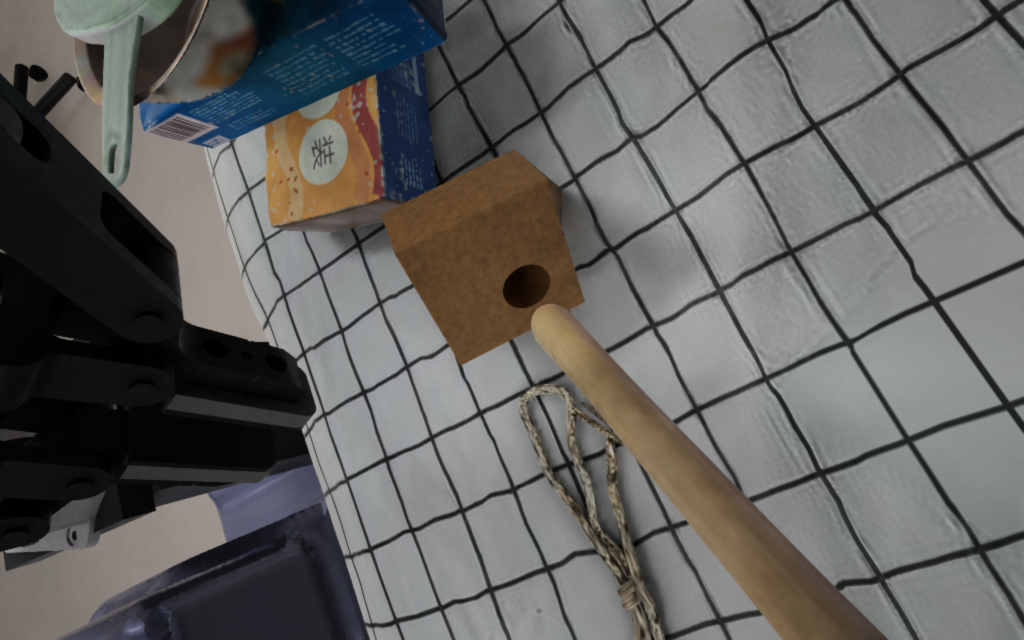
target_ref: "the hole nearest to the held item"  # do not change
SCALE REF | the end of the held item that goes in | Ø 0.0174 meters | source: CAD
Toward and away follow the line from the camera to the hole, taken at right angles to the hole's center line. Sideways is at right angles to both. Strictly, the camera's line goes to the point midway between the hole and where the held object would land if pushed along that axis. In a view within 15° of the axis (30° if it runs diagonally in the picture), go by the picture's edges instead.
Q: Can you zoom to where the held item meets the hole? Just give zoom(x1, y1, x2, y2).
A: zoom(480, 200, 700, 420)
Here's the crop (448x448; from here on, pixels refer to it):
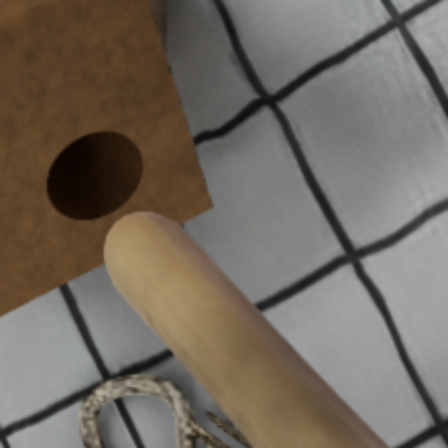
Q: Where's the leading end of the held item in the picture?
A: (132, 238)
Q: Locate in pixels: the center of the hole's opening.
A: (95, 176)
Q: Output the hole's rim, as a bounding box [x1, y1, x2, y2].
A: [46, 131, 142, 220]
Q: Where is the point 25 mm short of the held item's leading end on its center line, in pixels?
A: (193, 307)
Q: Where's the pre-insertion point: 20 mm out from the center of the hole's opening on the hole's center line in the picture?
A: (129, 225)
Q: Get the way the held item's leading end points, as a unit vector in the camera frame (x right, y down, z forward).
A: [-0.39, -0.50, 0.77]
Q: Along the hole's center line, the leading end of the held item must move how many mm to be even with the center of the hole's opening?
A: 30 mm
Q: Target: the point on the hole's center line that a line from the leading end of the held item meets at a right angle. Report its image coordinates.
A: (148, 252)
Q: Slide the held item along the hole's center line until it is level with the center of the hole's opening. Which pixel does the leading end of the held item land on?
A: (80, 163)
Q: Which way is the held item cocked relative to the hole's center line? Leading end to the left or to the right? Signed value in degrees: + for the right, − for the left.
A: -4.7
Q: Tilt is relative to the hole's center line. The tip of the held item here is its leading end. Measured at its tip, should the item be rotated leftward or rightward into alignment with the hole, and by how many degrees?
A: Rightward, 4.7°
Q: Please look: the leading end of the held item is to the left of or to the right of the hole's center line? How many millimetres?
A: 1 mm left
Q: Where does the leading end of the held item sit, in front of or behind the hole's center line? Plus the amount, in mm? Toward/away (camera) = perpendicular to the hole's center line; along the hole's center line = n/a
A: 6 mm in front
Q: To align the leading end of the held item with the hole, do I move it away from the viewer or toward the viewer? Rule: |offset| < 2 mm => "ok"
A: away
